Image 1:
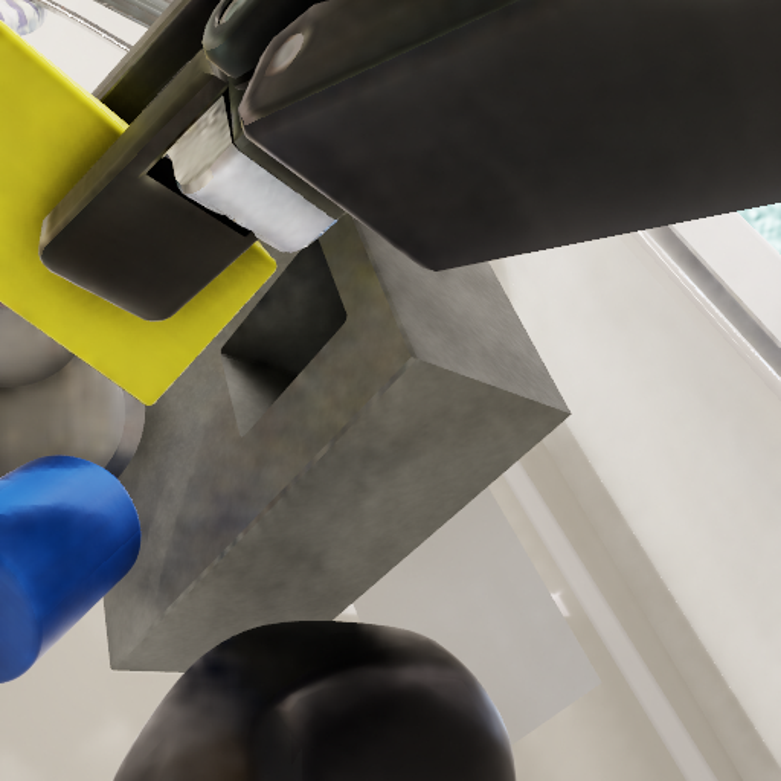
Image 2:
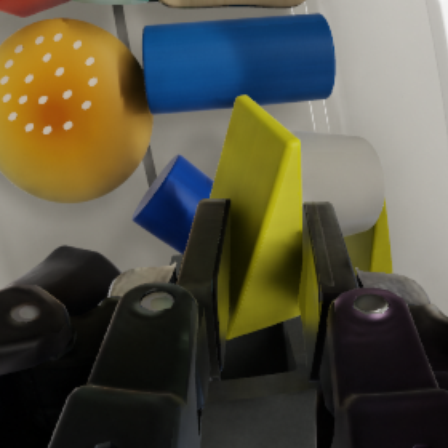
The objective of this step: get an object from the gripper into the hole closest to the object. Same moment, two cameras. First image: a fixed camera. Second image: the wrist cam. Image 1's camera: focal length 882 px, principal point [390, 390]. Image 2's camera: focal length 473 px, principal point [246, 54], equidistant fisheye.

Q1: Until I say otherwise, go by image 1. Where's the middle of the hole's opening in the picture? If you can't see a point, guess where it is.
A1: [277, 336]
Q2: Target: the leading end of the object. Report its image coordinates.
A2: [193, 306]
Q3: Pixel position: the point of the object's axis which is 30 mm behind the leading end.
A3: [36, 201]
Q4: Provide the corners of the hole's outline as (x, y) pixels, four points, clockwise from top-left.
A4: [315, 231], [348, 318], [240, 439], [219, 350]
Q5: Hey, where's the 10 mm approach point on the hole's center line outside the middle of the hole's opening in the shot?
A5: [228, 319]
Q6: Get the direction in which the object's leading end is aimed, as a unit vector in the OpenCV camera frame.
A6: [0.54, 0.40, 0.74]
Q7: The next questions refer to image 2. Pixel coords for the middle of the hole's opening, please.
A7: [248, 342]
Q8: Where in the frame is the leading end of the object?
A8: [243, 290]
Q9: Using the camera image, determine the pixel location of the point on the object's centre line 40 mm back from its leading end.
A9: [226, 153]
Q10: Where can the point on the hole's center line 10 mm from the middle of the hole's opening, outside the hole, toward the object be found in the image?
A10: [243, 311]
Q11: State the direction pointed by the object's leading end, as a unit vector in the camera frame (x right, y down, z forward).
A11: [0.09, 0.96, 0.26]
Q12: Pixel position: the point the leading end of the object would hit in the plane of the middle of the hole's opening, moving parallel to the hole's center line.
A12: [250, 341]
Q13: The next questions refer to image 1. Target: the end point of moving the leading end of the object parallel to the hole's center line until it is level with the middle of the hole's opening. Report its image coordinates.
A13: [276, 334]
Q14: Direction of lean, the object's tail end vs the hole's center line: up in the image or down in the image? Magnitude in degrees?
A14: up, 13°
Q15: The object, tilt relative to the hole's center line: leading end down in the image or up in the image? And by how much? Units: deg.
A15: down, 13°
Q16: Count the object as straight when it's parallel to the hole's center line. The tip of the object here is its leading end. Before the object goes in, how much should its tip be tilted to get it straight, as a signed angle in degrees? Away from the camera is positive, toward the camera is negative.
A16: -9°
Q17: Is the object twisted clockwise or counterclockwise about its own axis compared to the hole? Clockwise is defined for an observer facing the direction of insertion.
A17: counterclockwise
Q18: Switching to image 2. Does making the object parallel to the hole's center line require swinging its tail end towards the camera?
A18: no
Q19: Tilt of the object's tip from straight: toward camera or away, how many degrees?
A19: Away, 16°
